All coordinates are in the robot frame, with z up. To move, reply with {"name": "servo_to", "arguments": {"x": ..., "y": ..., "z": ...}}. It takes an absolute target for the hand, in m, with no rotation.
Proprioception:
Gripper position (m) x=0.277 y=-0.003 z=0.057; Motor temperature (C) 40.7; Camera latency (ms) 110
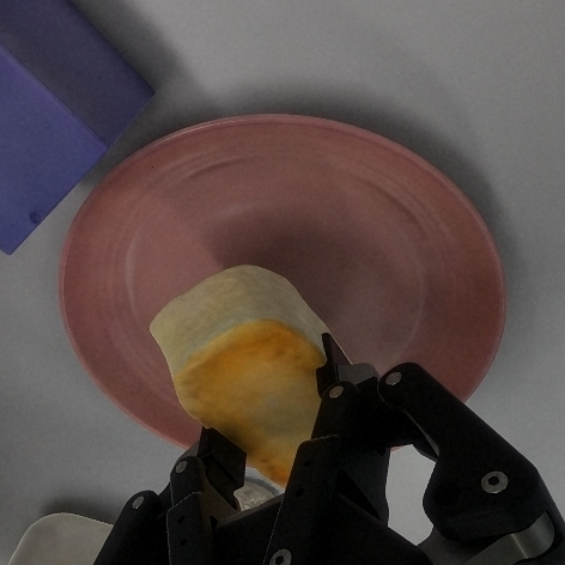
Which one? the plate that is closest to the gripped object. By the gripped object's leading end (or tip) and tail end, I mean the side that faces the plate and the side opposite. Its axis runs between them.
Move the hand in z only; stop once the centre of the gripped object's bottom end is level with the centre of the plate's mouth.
{"name": "servo_to", "arguments": {"x": 0.277, "y": -0.003, "z": 0.041}}

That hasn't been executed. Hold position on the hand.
{"name": "servo_to", "arguments": {"x": 0.277, "y": -0.003, "z": 0.057}}
